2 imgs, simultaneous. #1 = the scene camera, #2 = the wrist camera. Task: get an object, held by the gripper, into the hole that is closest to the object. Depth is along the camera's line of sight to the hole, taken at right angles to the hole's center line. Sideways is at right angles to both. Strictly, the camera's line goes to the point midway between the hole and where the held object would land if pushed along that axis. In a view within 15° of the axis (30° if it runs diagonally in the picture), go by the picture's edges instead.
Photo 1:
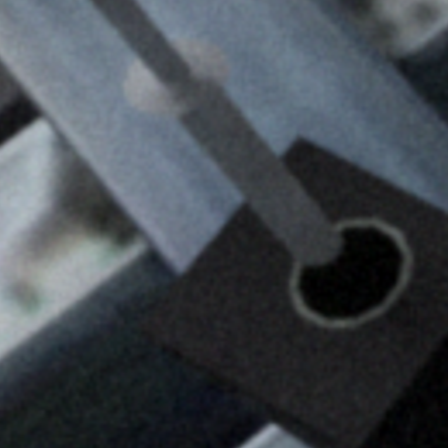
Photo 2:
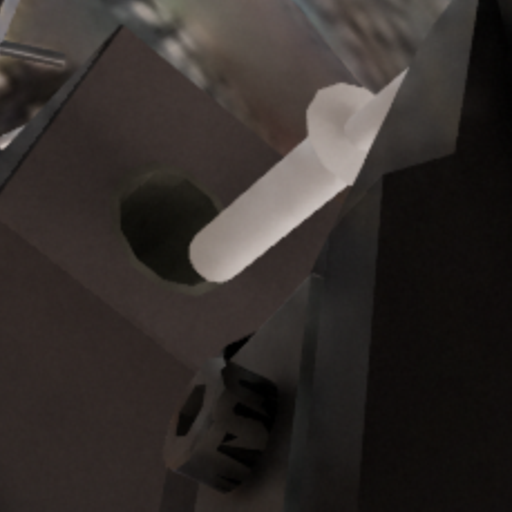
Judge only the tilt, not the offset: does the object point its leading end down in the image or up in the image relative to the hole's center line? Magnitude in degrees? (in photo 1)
8 degrees down

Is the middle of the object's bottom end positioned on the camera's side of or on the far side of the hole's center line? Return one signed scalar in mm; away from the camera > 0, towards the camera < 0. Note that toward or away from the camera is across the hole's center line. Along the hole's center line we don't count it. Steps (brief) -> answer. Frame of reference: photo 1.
Photo 1: leading end at [319, 247], hole at [350, 272]
Photo 2: leading end at [213, 256], hole at [174, 227]
Let g be the gap along the axis, d the offset away from photo 1's camera, and s the offset downward in photo 1
s ≈ 0.1 mm
In photo 1 it looks 3.6 mm out along the axis: 0.71 g + 0.7 d = 3.6
In photo 2 it looks 4.2 mm across the axis (down is positive): 1.0 d - 0.06 s = 4.2
Solving: g = 0.9 mm, d = 4.2 mm
Answer: 4.2

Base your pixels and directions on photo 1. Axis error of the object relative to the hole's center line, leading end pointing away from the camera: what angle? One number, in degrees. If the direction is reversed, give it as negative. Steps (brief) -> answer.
If it were straight, the object would be seen about 46° from end-on
It's seen about 46° from end-on
Its rear end leans 46 - 46 = 0°
Answer: 0

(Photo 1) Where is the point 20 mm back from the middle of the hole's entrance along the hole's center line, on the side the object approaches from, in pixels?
[212, 154]

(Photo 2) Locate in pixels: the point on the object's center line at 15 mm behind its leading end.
[298, 184]

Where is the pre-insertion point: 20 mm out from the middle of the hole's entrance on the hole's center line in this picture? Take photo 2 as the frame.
[306, 111]

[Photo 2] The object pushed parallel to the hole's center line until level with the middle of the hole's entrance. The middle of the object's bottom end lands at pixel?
[208, 261]

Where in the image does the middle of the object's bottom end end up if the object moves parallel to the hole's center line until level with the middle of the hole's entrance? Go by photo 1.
[324, 252]
